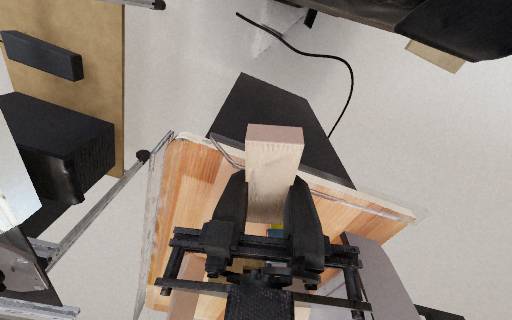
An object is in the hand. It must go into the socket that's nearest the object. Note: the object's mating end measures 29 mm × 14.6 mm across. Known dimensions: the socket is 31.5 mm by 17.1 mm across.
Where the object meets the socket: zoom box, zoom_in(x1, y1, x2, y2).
zoom_in(130, 60, 390, 320)
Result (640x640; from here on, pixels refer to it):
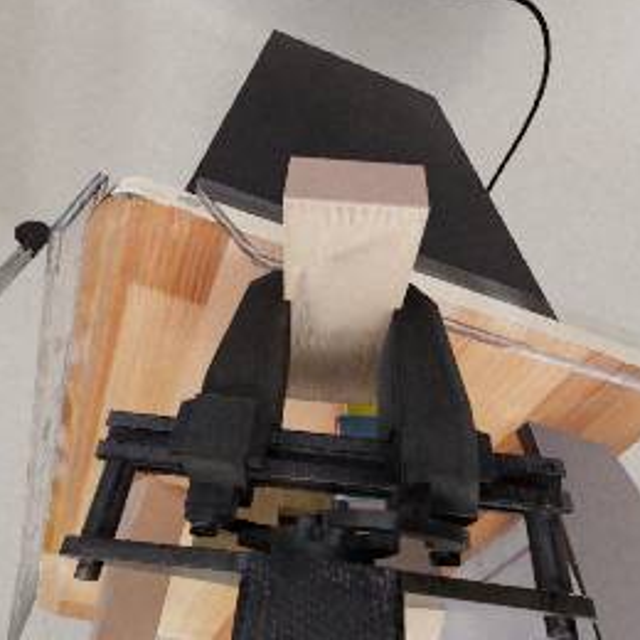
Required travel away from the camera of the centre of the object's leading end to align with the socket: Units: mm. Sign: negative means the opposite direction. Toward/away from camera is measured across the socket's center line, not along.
-22
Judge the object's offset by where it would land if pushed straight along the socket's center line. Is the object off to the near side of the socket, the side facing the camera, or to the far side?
far
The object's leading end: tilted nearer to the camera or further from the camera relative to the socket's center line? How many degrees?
further, 1°
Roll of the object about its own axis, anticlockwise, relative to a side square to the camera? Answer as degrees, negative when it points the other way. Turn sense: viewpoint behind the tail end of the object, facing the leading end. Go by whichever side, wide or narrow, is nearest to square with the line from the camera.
3
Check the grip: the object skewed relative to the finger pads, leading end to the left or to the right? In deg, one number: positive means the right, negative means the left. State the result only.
0
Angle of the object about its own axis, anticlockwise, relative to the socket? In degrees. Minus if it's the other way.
-1
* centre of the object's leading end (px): x=330, y=383
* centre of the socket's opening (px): x=311, y=528
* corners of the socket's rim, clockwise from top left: x=278, y=506, x=347, y=510, x=346, y=553, x=274, y=548
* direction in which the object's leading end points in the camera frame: [-0.02, 0.68, 0.73]
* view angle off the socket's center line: 14°
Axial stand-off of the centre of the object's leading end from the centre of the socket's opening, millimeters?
Can't tell exactly from nearly end-on: about 76 to 102 mm. A look from the side would settle it.
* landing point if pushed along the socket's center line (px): x=322, y=478
